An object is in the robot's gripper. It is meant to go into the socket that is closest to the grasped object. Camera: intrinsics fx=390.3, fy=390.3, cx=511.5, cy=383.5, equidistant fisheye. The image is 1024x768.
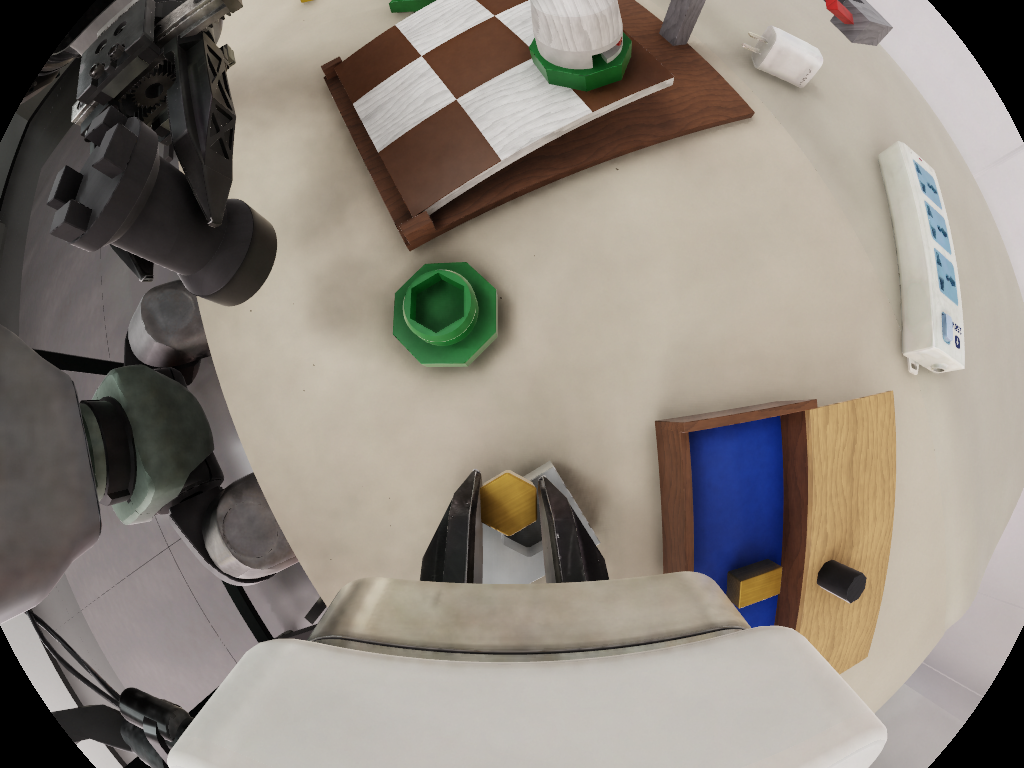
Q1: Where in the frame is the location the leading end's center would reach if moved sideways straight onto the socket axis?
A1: (528, 531)
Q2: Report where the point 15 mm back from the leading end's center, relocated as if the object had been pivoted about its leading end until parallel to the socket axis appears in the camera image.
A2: (507, 507)
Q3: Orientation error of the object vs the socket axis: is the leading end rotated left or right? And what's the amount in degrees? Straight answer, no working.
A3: 1 degree left
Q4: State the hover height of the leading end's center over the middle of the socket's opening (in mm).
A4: 3.4
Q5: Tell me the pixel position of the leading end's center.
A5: (508, 497)
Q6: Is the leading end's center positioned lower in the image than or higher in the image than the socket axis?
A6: higher
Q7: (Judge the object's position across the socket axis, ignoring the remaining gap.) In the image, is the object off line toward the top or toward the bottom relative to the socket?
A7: Toward the top
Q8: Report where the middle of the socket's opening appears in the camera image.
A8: (528, 528)
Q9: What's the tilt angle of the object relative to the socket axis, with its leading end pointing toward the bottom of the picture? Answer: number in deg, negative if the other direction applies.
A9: +6
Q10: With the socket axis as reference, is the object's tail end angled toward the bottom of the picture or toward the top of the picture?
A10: up
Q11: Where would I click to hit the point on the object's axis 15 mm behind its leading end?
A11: (508, 503)
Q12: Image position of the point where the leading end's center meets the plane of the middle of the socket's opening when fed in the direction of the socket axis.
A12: (508, 496)
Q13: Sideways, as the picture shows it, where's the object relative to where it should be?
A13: Too far left
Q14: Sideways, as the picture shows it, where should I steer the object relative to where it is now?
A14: Further right
